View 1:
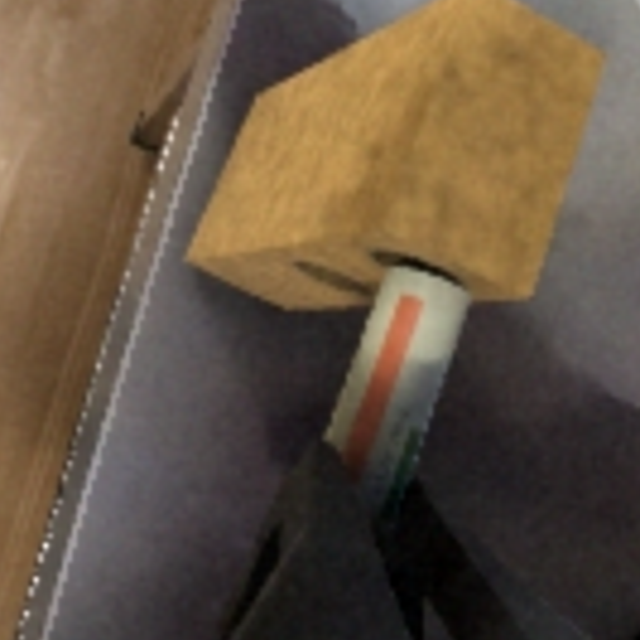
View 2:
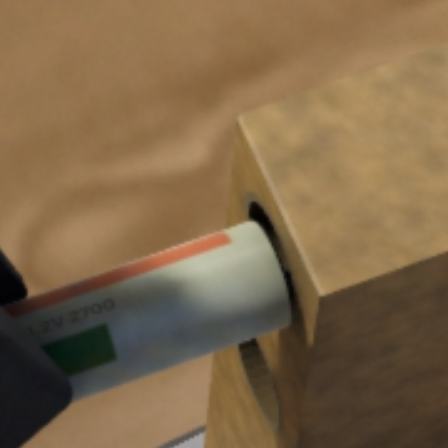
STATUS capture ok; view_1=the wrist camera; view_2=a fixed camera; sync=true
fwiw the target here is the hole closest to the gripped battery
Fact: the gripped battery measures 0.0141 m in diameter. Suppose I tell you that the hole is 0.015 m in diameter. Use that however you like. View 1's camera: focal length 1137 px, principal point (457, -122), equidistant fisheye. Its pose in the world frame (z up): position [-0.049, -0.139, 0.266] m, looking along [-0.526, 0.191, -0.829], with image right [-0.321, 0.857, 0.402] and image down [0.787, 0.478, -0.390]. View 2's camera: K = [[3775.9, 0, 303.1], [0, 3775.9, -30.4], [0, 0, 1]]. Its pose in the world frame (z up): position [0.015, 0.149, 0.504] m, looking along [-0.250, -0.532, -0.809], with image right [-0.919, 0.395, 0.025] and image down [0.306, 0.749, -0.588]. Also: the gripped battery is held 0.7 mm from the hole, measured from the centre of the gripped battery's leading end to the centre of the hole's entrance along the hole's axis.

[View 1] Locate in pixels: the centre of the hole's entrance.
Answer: (415, 270)
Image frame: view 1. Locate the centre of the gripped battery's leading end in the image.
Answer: (430, 280)
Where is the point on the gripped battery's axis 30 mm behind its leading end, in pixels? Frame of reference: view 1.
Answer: (368, 455)
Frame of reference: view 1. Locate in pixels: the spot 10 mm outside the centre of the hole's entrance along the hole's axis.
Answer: (394, 327)
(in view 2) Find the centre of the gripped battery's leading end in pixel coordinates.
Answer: (274, 271)
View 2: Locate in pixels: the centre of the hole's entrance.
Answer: (271, 257)
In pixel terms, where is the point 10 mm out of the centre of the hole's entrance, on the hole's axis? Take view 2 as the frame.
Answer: (199, 282)
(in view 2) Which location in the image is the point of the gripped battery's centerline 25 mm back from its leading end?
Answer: (90, 335)
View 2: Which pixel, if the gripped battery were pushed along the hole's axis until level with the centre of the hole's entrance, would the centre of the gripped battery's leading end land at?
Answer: (279, 269)
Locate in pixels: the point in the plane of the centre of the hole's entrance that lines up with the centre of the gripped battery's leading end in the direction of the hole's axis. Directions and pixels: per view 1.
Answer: (431, 276)
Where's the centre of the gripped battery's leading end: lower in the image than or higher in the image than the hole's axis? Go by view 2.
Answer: lower
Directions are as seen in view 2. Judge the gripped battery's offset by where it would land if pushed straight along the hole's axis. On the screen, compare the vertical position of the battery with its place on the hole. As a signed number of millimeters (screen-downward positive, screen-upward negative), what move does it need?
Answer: -1.9 mm
